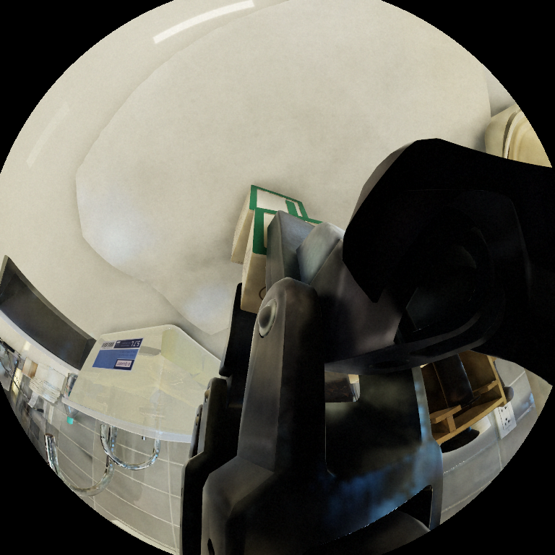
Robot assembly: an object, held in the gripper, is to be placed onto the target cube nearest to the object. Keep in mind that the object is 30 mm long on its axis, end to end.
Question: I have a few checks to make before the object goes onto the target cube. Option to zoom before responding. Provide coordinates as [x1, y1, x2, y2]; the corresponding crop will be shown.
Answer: [190, 130, 360, 300]
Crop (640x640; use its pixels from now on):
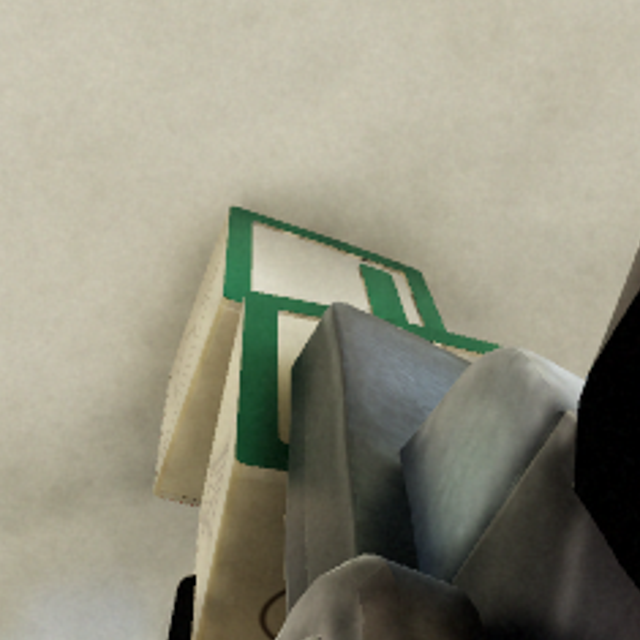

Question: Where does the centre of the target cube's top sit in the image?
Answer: (301, 437)

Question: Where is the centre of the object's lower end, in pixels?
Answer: (346, 428)

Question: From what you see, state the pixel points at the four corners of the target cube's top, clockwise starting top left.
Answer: (222, 296), (466, 376), (362, 547), (151, 496)

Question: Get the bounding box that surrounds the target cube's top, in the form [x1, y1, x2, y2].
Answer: [151, 296, 466, 547]

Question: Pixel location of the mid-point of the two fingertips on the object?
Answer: (326, 514)

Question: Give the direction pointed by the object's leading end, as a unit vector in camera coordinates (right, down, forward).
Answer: [-0.06, -0.70, 0.72]

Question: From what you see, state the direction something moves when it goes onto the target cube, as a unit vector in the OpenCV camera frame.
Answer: [-0.09, -0.72, 0.69]

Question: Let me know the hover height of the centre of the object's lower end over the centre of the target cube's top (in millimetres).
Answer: 3

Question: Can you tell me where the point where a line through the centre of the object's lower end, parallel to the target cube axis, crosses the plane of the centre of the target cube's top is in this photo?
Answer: (344, 414)

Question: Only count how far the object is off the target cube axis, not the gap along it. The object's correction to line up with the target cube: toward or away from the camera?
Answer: Away

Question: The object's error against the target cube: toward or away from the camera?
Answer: Toward

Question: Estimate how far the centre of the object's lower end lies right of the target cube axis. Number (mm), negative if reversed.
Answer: 5

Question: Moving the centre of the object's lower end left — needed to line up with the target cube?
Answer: Yes

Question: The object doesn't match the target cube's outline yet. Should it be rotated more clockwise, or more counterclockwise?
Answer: It should be rotated more clockwise.

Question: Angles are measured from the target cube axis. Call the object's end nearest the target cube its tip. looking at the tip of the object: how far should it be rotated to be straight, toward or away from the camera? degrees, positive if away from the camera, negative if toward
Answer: -2°

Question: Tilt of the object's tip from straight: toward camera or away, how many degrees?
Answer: Away, 2°
